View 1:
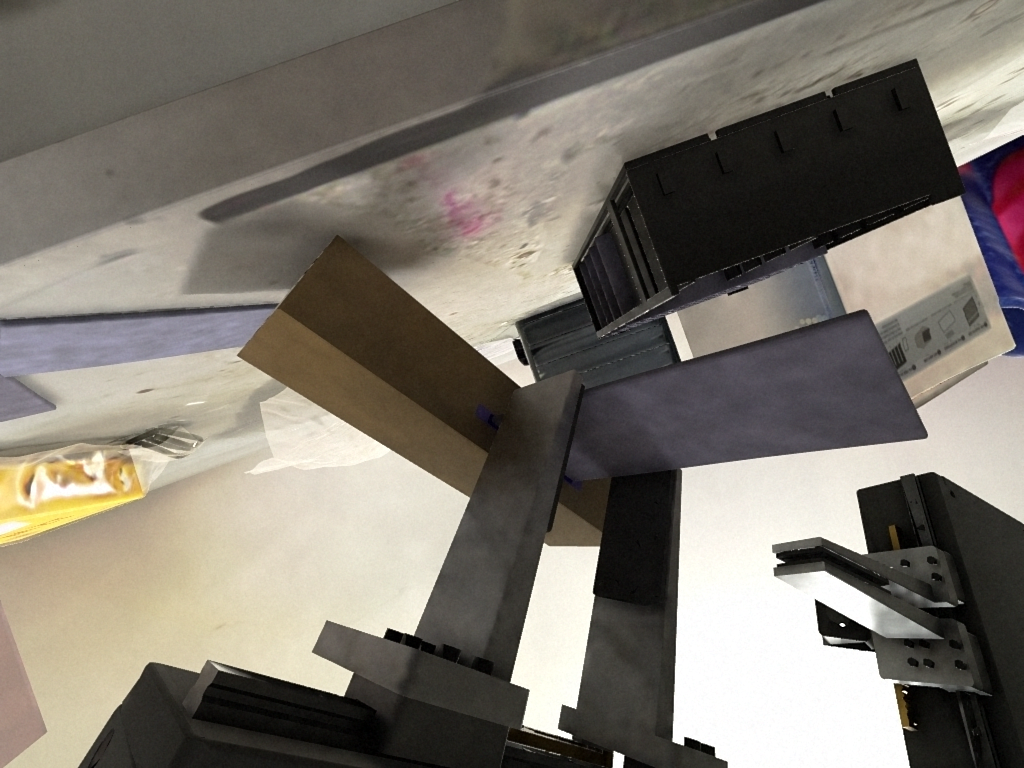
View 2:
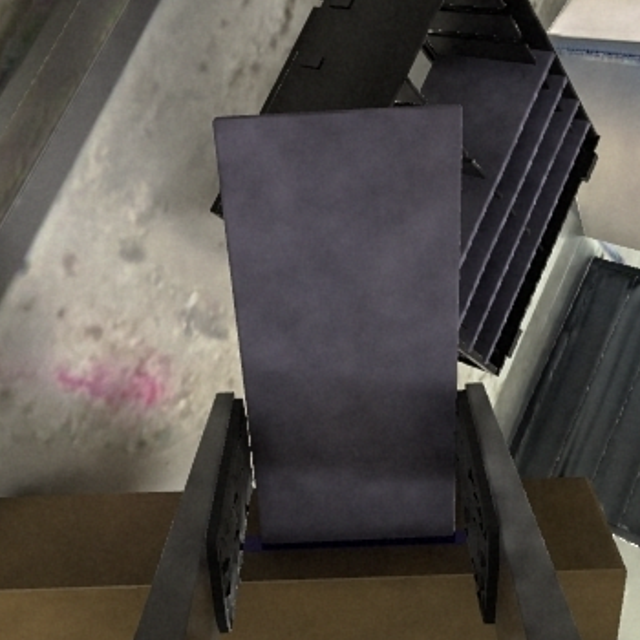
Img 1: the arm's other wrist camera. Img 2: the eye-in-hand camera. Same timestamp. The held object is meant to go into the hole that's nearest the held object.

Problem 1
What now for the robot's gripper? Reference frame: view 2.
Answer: It's lined up and straight, so push it straight in.
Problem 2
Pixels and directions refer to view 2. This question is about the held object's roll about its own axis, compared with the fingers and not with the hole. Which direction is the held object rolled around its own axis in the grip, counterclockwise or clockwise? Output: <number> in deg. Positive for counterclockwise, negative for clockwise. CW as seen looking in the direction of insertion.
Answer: 1
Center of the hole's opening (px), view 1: [533, 451]
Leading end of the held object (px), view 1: [535, 450]
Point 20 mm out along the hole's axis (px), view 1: [574, 442]
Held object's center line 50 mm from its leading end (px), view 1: [654, 427]
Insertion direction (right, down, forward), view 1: [-0.68, 0.25, 0.69]
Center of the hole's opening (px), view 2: [358, 540]
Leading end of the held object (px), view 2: [358, 537]
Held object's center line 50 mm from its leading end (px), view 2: [349, 365]
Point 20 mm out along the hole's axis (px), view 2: [355, 475]
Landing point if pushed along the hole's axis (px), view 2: [358, 540]
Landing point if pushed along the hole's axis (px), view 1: [533, 451]
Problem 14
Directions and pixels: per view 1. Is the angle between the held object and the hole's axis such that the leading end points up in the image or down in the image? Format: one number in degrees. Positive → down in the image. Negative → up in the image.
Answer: 0
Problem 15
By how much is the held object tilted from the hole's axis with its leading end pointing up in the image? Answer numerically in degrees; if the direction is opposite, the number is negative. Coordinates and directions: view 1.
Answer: 0
